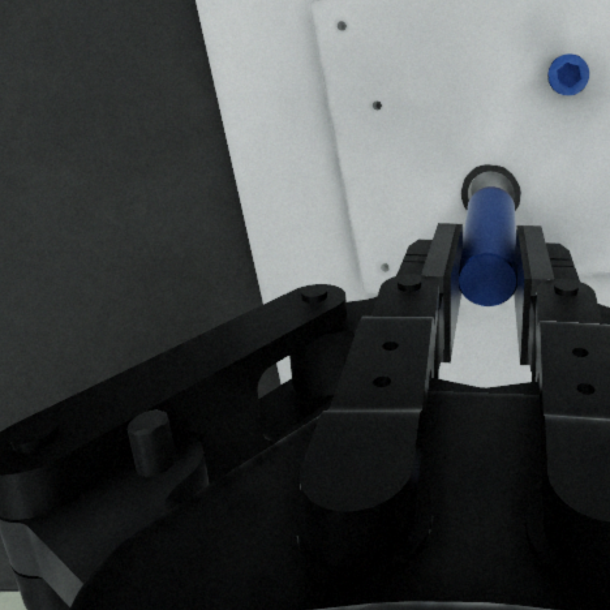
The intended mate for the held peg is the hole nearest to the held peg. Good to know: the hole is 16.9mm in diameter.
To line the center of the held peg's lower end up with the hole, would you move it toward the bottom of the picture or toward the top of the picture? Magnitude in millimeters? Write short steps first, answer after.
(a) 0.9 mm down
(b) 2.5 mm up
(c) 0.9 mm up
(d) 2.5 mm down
Leading end at x=491, y=208, hole at x=491, y=194
Gap along the axis ≈ 12.7 mm
Pushed straight in, it lands at x=495, y=201
Its miss has a component of 6.6 px toward the bottom of the picture
Scale that way ≈ 2.69 px/mm
Offset = 6.6 / 2.69 = 2.5 mm
So: b
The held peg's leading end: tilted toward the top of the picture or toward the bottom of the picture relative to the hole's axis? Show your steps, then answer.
Leading end at x=491, y=208
30 mm back along its center line: x=489, y=246
If it were straight, that would be at x=479, y=228
The difference has a component of 18.4 px toward the bottom of the picture
At about 3.3 px/mm, that's 18.4 / 3.3 = 5.6 mm
Its tail end leans asin(5.6 / 30) = 11° that way, so its leading end points toward the top of the picture
So: Up
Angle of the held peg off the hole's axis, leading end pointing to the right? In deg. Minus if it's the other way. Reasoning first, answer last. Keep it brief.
Leading end at x=491, y=208
30 mm back along its center line: x=489, y=246
If it were straight, that would be at x=479, y=228
The difference has a component of 9.4 px to the right
At about 3.38 px/mm, that's 9.4 / 3.38 = 2.8 mm
Its tail end leans asin(2.8 / 30) = 5° that way, so its leading end points to the left
So: -5
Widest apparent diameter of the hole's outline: 47 px
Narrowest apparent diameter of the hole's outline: 46 px
